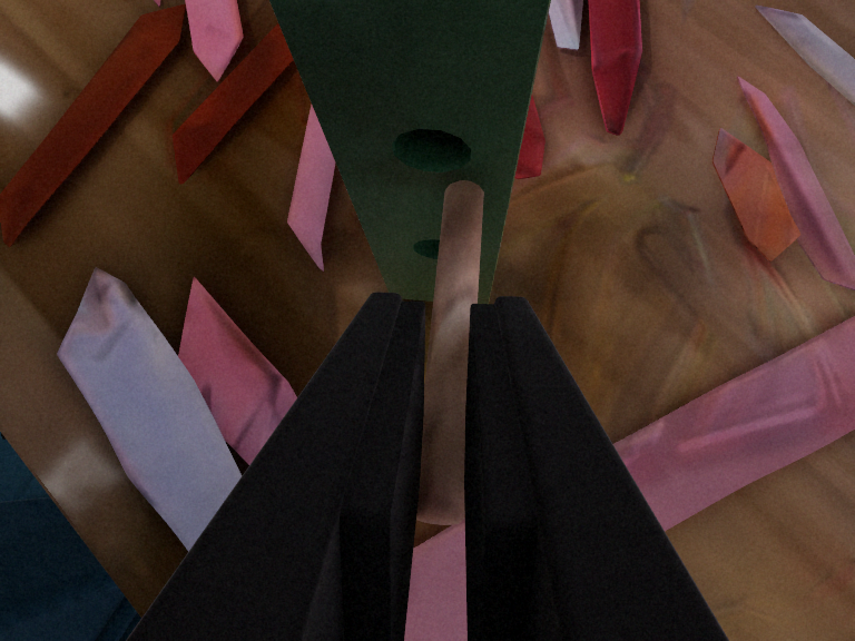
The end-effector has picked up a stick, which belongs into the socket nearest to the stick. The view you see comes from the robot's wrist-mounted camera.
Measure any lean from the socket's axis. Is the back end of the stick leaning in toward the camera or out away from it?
toward
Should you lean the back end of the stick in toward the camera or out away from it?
away
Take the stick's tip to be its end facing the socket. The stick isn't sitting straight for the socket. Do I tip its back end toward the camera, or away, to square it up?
Away
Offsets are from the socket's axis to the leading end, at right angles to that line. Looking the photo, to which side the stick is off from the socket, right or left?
Right
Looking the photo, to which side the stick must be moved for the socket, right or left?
Left
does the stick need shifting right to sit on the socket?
no
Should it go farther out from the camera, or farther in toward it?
Farther in toward the camera, 8 mm.
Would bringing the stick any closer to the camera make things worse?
No
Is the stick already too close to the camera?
No
